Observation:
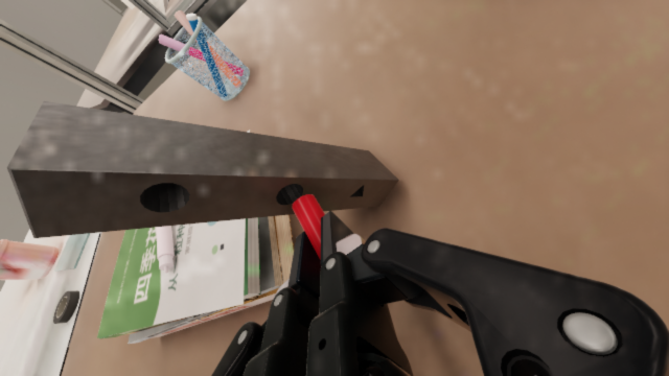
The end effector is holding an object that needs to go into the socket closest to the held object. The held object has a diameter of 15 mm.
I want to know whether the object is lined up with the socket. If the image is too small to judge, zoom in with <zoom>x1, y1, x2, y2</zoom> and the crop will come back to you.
<zoom>250, 140, 360, 250</zoom>
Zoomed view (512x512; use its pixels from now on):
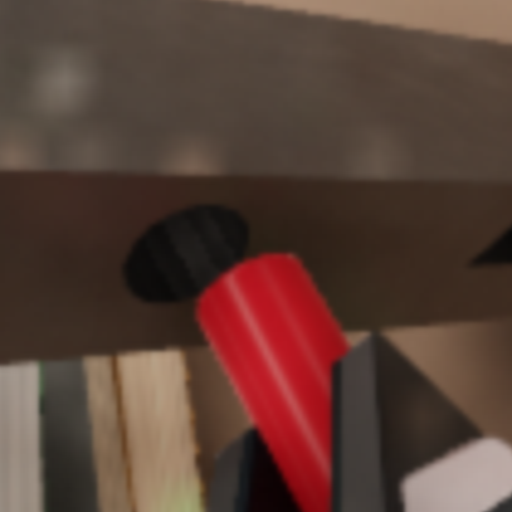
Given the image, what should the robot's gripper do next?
Swing the object's back end 11.4° closer to the camera, pivoting on its leading end. Shift the object 5 mm left and 3 mm closer to the camera. Then slide it straight in.
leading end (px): [246, 284]
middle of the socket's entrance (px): [187, 255]
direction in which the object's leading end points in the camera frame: [-0.50, -0.77, 0.40]
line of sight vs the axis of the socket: 50.5°
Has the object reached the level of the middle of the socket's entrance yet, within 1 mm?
no
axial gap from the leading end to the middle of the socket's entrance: 6 mm
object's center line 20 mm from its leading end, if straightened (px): [315, 400]
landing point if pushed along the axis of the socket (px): [226, 251]
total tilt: 11.5°
